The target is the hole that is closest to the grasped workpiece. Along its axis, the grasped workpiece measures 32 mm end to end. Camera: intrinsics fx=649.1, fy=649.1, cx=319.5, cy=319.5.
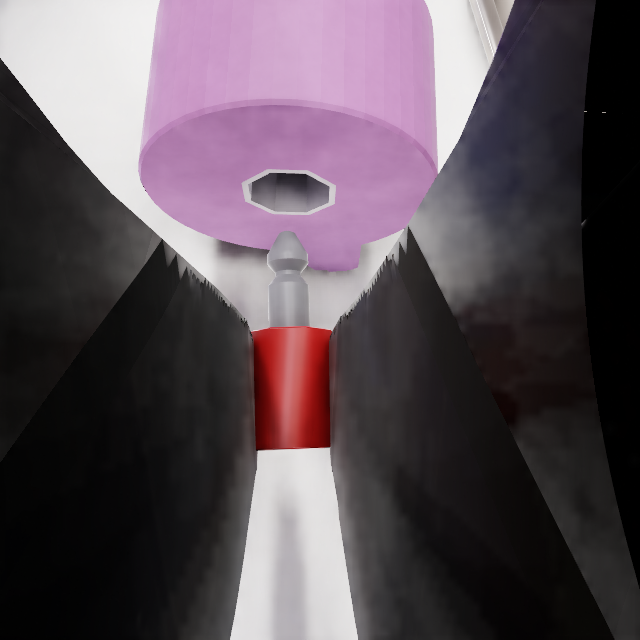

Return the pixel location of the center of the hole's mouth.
(289, 193)

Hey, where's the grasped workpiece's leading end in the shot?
(286, 232)

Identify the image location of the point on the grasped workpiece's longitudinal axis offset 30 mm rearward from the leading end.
(292, 438)

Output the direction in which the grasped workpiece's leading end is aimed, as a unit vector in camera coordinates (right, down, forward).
[-0.03, -0.98, 0.18]

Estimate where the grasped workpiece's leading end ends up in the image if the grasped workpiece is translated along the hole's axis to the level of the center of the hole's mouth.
(289, 181)

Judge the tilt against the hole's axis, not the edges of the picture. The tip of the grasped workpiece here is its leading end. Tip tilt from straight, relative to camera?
7° toward the camera.

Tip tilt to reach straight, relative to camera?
7° away from the camera.

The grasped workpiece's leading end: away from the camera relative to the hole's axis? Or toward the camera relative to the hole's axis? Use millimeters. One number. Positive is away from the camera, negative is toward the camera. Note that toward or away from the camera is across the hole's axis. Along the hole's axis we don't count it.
-3.8

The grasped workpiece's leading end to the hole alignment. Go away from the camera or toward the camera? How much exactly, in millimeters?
Away, 3.8 mm

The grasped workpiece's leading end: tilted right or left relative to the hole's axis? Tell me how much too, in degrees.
Left, 4 degrees
